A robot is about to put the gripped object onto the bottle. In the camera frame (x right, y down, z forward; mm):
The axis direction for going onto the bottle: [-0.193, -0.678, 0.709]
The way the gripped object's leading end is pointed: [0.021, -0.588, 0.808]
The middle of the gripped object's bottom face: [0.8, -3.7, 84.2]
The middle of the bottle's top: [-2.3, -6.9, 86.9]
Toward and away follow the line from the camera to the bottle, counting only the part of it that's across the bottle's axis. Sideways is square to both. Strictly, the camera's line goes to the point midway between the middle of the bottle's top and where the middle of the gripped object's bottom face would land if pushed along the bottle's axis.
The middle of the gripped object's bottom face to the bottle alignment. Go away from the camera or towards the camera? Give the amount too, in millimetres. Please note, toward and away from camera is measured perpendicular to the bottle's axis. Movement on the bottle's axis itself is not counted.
Towards, 0.9 mm
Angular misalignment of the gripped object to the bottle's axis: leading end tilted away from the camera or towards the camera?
Away
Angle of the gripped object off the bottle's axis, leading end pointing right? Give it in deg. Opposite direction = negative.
10
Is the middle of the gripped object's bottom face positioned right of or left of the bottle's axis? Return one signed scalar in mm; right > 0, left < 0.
2.1
